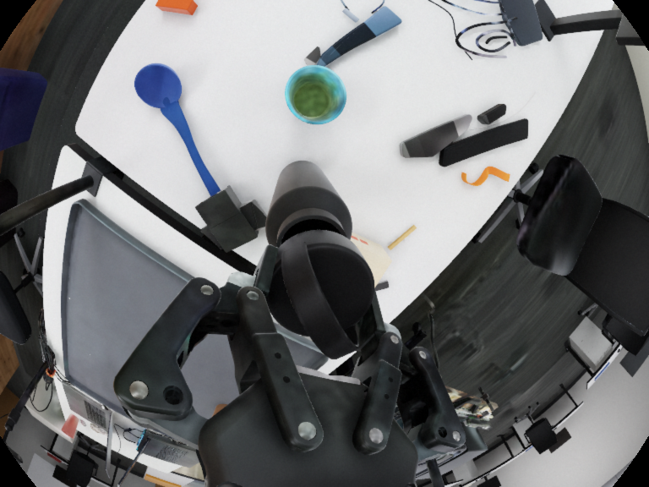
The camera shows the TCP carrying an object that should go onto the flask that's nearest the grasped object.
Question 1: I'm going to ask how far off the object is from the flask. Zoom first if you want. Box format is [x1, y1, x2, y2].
[230, 140, 430, 340]
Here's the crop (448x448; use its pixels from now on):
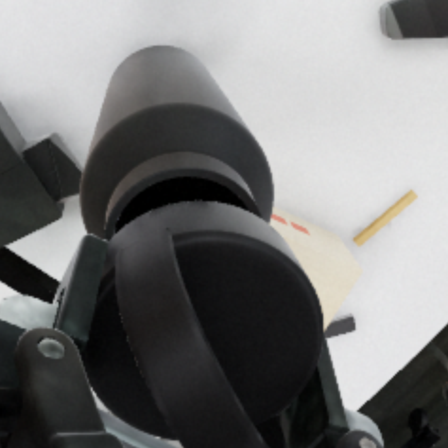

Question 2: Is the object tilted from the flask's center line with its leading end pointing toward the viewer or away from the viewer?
Away

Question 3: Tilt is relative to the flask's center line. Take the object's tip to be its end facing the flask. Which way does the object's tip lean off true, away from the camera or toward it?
Away

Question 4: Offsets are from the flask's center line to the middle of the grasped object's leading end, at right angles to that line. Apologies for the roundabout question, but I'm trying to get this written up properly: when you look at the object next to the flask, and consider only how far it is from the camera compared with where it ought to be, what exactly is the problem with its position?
It's too far from the camera

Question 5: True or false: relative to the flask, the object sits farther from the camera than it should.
True
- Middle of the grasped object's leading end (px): [195, 305]
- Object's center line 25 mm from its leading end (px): [205, 356]
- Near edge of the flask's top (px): [172, 167]
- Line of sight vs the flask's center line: 27°
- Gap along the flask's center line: 31.0 mm
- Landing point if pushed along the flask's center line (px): [186, 253]
